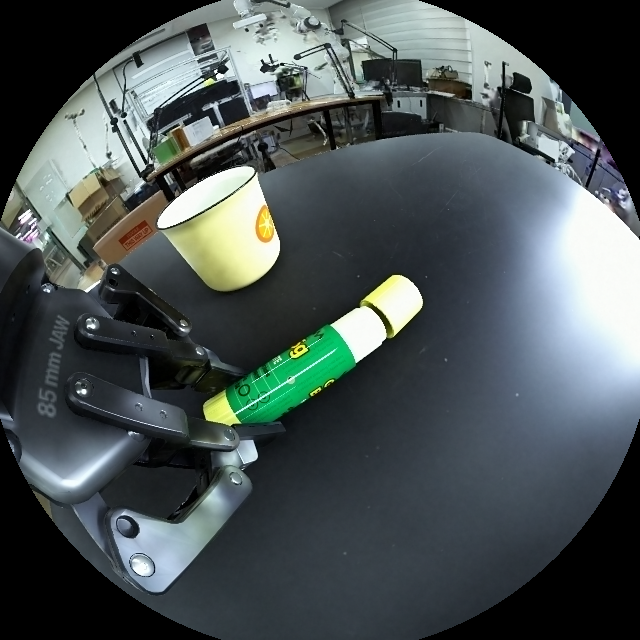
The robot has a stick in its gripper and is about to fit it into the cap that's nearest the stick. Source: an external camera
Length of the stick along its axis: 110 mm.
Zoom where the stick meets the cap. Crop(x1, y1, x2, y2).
crop(220, 250, 450, 480)
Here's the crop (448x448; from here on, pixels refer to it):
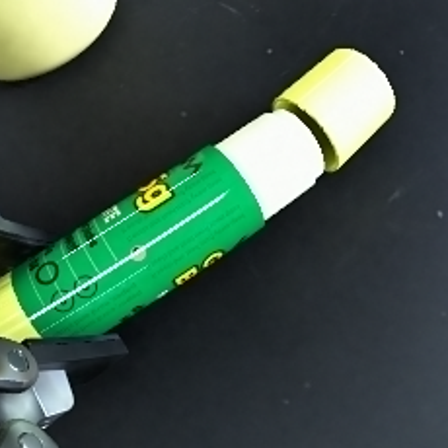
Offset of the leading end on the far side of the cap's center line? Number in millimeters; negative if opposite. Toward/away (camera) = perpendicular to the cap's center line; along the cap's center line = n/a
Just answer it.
-1.9
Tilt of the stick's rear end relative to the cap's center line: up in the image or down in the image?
Up
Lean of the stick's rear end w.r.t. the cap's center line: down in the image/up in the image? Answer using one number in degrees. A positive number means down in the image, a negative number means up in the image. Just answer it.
-6
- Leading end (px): (298, 142)
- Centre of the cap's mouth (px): (304, 136)
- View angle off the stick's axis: 67°
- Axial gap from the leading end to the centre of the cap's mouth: 3.7 mm
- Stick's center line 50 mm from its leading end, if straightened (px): (176, 247)
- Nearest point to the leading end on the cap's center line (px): (296, 143)
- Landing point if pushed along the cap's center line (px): (306, 135)
